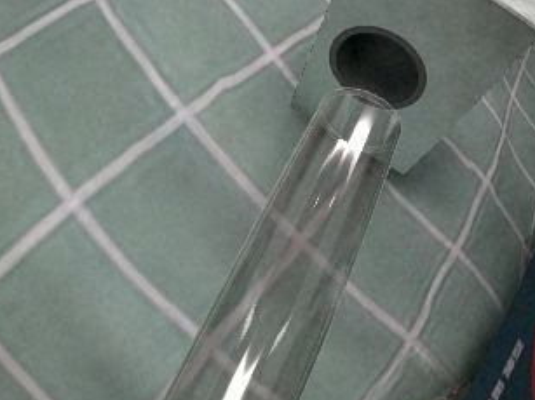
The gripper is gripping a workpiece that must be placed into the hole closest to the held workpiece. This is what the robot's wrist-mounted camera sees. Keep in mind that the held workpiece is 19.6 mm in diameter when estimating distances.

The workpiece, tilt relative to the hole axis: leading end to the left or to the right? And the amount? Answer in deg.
4° left
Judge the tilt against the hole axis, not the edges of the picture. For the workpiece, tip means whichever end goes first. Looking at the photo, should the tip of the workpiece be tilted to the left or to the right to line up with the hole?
To the right.
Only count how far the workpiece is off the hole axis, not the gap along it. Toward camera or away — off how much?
1.9 mm toward the camera.
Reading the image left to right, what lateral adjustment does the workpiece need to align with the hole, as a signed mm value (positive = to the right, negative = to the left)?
-2.5 mm
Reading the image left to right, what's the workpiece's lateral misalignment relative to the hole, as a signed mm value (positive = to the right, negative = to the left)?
+2.5 mm
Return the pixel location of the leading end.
[360, 120]
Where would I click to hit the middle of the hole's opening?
[376, 70]
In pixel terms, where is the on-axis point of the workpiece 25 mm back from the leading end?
[317, 215]
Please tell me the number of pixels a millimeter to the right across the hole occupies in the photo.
3.9
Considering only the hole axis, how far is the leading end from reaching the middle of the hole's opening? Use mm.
18.5 mm
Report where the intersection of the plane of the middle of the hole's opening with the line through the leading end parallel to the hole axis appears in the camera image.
[387, 70]
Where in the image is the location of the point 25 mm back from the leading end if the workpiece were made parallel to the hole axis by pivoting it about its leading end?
[309, 212]
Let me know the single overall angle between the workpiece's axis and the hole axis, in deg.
4
